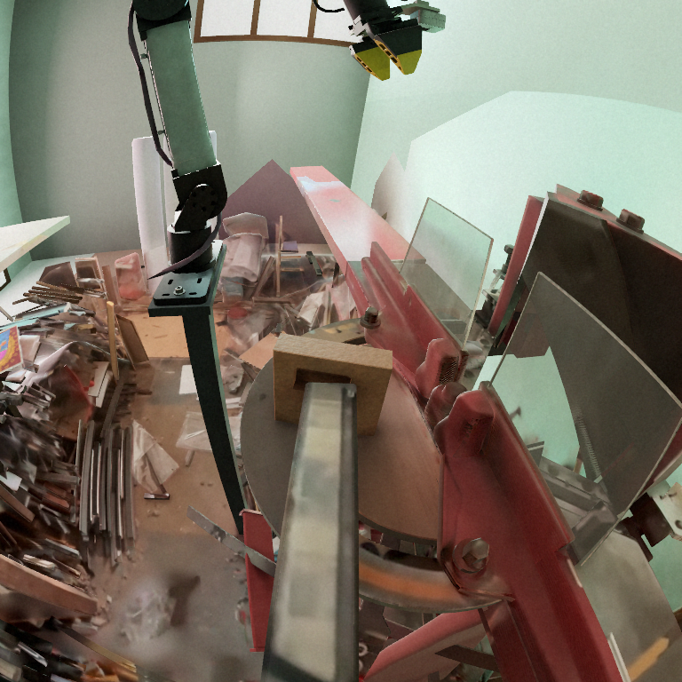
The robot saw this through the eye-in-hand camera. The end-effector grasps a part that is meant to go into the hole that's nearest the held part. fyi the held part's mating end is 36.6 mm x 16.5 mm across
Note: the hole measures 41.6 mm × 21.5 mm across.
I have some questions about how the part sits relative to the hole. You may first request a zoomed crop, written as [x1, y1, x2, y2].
[240, 330, 460, 550]
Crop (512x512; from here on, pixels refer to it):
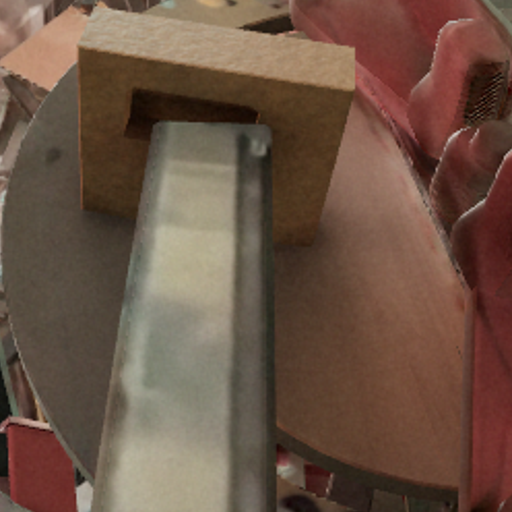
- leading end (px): [210, 143]

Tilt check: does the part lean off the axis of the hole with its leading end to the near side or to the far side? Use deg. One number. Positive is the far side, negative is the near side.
+5

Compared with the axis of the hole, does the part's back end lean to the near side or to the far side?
near side
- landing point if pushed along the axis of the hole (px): [212, 131]
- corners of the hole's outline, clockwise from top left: [124, 85], [260, 108], [251, 158], [123, 137]
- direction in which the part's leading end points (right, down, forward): [-0.04, -0.52, 0.85]

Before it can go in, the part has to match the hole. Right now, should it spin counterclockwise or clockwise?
clockwise

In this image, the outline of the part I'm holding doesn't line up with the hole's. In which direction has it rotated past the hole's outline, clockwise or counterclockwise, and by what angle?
Counterclockwise, 2°.
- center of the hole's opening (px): [189, 123]

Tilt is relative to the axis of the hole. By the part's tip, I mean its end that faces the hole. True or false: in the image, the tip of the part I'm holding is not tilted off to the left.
False
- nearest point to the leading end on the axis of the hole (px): [186, 135]
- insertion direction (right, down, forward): [0.12, -0.57, 0.81]
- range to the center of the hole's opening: 25.0 cm
